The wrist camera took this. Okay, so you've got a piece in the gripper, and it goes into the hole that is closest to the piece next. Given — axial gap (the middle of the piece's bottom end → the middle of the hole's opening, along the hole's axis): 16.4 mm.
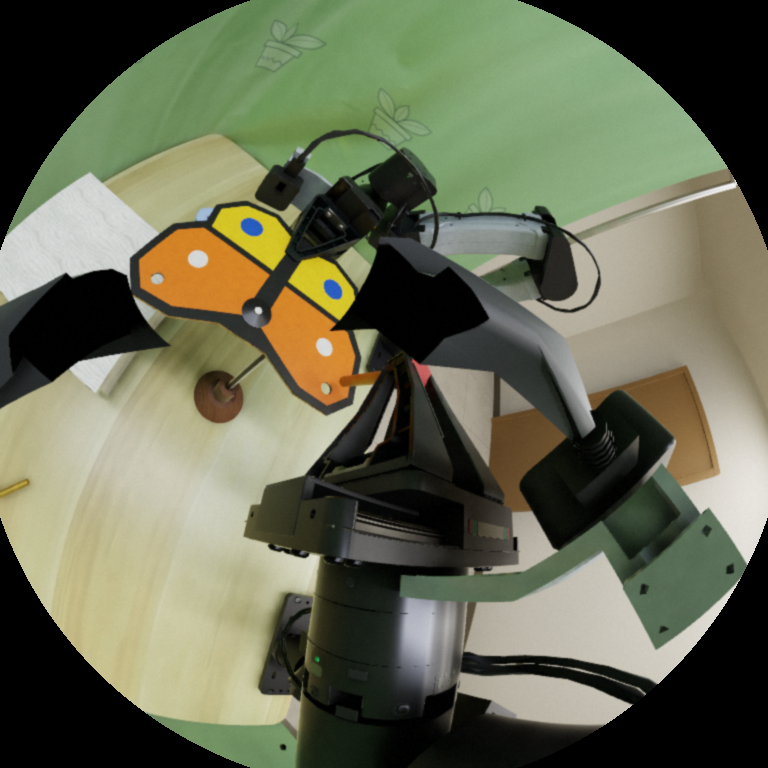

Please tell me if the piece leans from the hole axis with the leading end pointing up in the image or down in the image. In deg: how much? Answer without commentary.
8° up
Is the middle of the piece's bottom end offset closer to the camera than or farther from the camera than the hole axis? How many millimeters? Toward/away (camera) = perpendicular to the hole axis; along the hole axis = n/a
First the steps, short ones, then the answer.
Leading end at (343, 381), hole at (326, 388)
Gap along the axis ≈ 16.4 mm
Pushed straight in, it lands at (330, 386)
Its miss has a component of 4.3 px farther from the camera
Scale that way ≈ 1.0 px/mm
Offset = 4.3 / 1.0 = 4.3 mm
=> 4.3 mm farther
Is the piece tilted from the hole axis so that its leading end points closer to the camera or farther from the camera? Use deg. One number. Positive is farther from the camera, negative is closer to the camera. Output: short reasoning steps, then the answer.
Leading end at (343, 381)
50 mm back along its center line: (382, 377)
If it were straight, that would be at (391, 361)
The difference has a component of 12.0 px closer to the camera
At about 1.04 px/mm, that's 12.0 / 1.04 = 11.5 mm
Its back end leans asin(11.5 / 50) = 13° that way, so its leading end points farther from the camera
=> 13
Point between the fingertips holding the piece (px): (409, 367)
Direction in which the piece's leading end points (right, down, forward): [-0.60, 0.05, 0.80]
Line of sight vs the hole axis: 37°
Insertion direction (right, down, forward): [-0.71, 0.25, 0.66]
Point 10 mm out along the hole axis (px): (333, 385)
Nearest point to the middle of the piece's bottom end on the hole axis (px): (338, 383)
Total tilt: 16°
